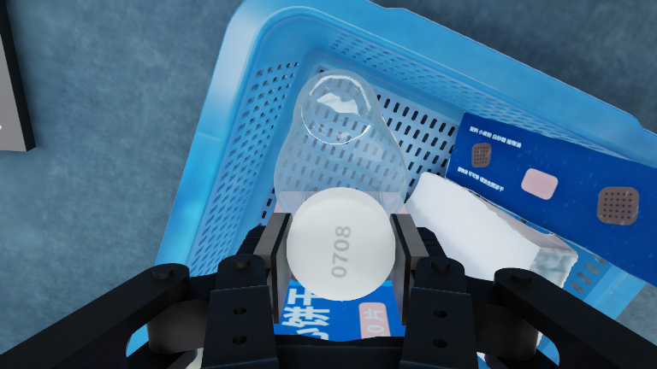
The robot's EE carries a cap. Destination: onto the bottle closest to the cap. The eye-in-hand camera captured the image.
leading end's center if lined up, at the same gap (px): (342, 227)
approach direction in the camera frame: [0.01, -0.40, 0.92]

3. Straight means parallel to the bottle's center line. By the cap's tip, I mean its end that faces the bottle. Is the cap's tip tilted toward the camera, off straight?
No.

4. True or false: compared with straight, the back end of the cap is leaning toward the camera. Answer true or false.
true
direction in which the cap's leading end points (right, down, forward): [0.03, -0.24, 0.97]
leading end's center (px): (340, 234)

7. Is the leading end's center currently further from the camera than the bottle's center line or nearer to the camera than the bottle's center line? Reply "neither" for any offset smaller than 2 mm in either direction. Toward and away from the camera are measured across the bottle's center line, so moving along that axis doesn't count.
further

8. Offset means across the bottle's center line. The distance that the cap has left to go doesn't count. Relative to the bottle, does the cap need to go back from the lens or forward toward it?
Forward toward the lens, 3 mm.
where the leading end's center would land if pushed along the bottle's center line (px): (340, 226)
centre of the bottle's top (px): (342, 219)
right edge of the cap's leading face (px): (391, 233)

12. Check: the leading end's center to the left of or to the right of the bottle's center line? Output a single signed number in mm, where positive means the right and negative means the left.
-1

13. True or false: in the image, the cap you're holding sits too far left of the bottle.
True
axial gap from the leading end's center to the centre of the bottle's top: 6 mm
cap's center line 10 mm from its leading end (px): (340, 244)
